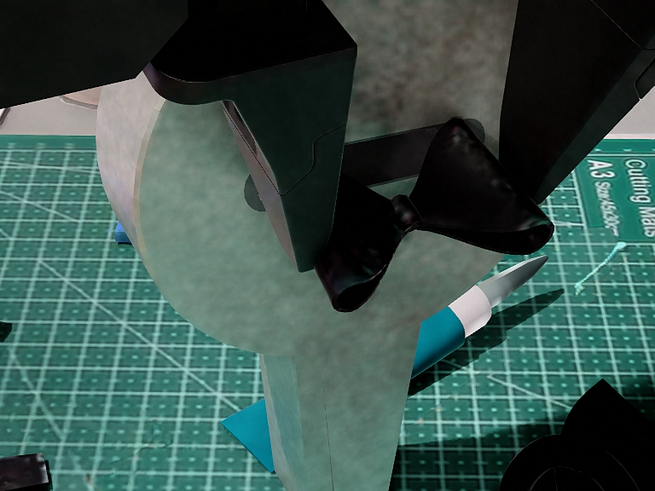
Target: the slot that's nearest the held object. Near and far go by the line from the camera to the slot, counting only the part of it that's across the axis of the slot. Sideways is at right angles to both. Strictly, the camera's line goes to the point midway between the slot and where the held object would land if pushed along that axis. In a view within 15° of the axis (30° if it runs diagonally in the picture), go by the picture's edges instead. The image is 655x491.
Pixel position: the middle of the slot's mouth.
[368, 162]
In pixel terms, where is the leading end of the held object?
[371, 150]
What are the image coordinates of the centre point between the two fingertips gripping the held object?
[407, 229]
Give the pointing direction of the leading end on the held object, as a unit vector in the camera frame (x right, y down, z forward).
[-0.41, -0.70, 0.59]
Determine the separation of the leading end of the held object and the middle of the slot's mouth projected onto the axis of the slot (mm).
1.3
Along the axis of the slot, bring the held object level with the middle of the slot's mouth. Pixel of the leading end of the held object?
[368, 146]
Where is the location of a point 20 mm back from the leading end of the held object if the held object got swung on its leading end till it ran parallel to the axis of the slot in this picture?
[416, 201]
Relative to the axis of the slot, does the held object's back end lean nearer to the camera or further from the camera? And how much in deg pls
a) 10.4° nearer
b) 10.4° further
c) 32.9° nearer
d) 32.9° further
b
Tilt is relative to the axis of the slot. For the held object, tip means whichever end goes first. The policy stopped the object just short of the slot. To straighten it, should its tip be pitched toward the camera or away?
Its tip should be pitched away from the camera.
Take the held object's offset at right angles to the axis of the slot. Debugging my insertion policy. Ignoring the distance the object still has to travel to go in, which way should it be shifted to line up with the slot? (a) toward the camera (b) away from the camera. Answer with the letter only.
b
